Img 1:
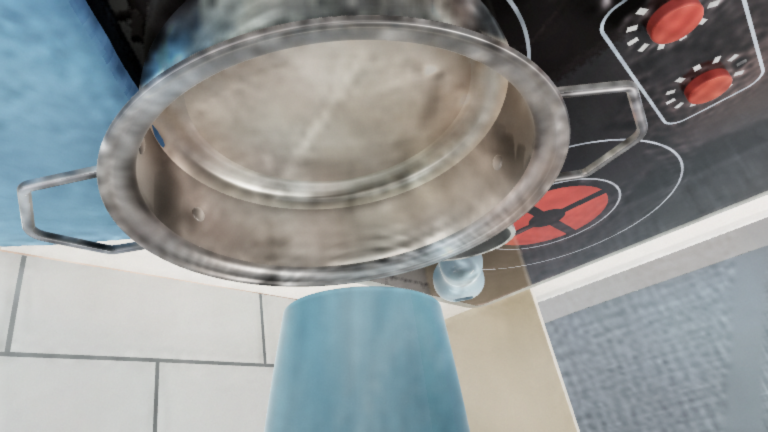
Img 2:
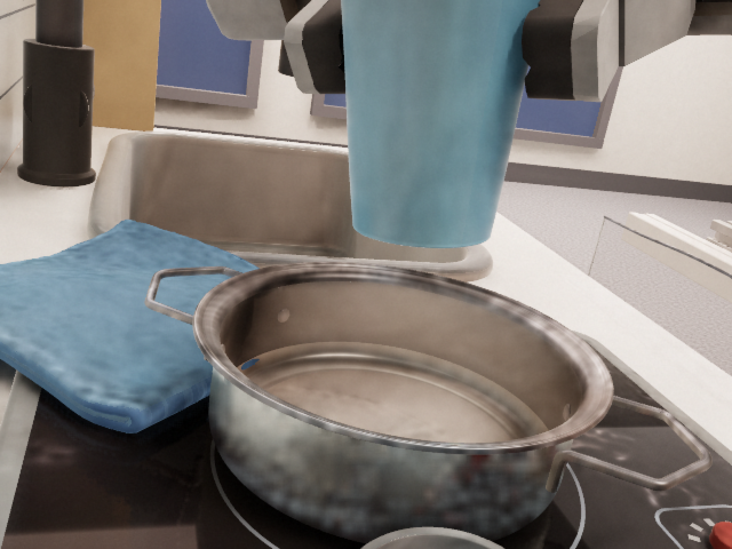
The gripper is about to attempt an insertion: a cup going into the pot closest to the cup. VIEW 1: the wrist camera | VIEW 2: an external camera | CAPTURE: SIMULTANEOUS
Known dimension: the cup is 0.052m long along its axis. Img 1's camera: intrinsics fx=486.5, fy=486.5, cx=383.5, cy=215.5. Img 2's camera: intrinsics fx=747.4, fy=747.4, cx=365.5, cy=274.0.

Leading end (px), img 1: (362, 313)
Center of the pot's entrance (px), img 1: (342, 200)
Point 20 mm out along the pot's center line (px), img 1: (354, 281)
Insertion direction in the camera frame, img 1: [-0.16, -0.87, 0.47]
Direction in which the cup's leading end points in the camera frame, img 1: [-0.06, -0.88, 0.48]
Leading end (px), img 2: (421, 230)
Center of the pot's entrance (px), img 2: (399, 332)
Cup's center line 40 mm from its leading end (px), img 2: (436, 49)
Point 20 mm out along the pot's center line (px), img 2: (414, 255)
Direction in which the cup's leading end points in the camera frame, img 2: [-0.06, 0.95, 0.30]
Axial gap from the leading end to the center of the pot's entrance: 26.7 mm
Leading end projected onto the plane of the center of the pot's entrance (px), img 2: (401, 334)
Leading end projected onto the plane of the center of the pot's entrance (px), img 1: (346, 201)
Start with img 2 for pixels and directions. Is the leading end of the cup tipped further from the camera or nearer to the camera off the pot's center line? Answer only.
Nearer
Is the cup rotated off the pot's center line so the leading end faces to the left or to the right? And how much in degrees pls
Right, 6°
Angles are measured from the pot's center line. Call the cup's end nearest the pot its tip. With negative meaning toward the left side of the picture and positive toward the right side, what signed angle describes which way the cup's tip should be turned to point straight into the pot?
-6°
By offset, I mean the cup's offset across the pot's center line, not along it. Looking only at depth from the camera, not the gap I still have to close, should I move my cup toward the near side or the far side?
Toward the far side.
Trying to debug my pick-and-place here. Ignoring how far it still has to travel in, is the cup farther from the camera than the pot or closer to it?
Closer
